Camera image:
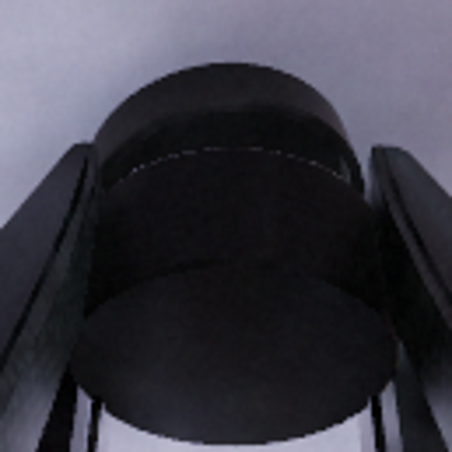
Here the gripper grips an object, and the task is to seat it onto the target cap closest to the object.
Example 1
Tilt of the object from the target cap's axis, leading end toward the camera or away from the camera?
Toward
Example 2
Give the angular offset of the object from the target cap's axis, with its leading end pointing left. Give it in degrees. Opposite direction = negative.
-8
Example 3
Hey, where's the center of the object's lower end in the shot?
[232, 246]
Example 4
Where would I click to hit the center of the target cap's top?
[226, 218]
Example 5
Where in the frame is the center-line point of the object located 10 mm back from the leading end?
[233, 335]
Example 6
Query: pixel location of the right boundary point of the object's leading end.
[381, 235]
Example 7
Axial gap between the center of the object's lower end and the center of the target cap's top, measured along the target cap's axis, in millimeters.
3.9 mm
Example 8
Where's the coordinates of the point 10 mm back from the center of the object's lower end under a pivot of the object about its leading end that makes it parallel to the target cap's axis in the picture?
[246, 324]
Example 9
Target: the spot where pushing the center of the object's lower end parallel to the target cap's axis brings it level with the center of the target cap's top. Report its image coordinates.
[227, 220]
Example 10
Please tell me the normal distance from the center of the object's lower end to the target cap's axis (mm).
0.3 mm
